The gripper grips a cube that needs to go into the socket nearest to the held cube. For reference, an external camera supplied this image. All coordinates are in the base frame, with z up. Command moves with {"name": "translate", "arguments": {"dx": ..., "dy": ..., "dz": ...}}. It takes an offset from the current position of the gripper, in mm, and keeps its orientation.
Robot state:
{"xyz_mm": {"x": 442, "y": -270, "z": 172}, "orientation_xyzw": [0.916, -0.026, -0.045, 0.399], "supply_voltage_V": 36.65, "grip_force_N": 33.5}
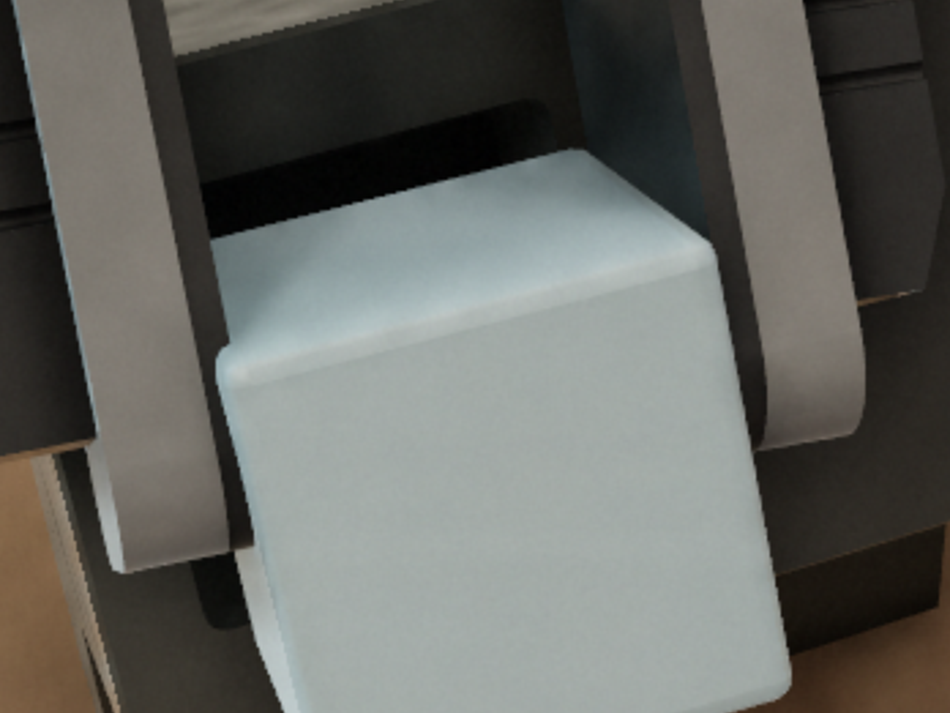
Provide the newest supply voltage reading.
36.65 V
